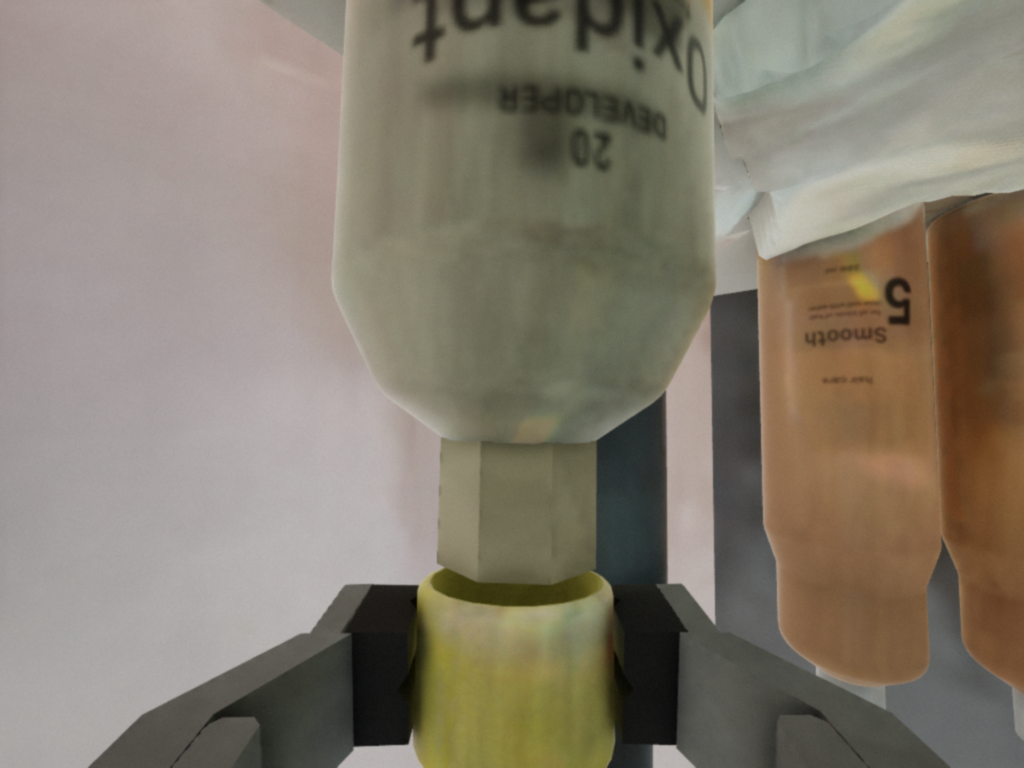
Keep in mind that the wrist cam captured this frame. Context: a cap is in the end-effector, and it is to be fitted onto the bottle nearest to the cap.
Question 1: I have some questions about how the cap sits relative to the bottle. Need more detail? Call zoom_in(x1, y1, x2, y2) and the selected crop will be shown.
zoom_in(370, 478, 660, 768)
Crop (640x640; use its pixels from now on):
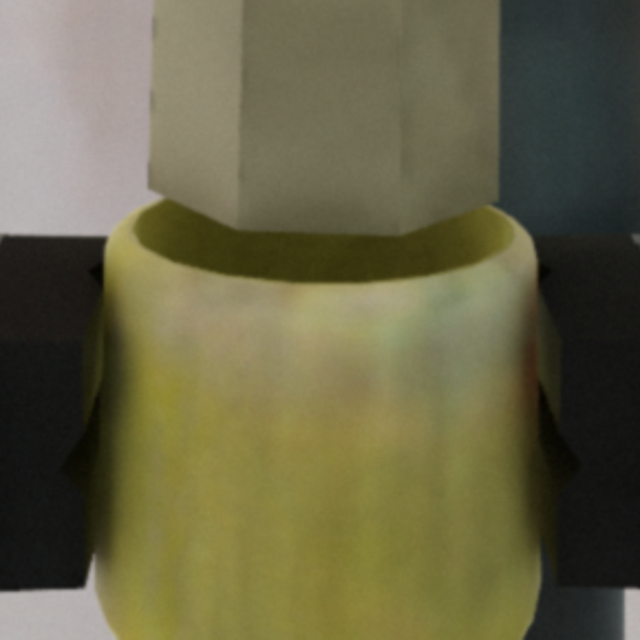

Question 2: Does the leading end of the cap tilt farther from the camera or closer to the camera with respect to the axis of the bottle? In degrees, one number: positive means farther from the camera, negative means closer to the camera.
5

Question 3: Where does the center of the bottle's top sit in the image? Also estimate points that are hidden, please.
(324, 173)

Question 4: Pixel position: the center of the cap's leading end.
(320, 221)

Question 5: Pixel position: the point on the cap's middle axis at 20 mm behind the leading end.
(318, 495)

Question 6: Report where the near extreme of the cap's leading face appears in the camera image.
(318, 293)

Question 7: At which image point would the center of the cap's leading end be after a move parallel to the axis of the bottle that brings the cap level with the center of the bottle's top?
(321, 173)

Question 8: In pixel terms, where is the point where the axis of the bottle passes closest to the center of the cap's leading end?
(324, 221)

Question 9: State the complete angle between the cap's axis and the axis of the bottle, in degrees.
5 degrees
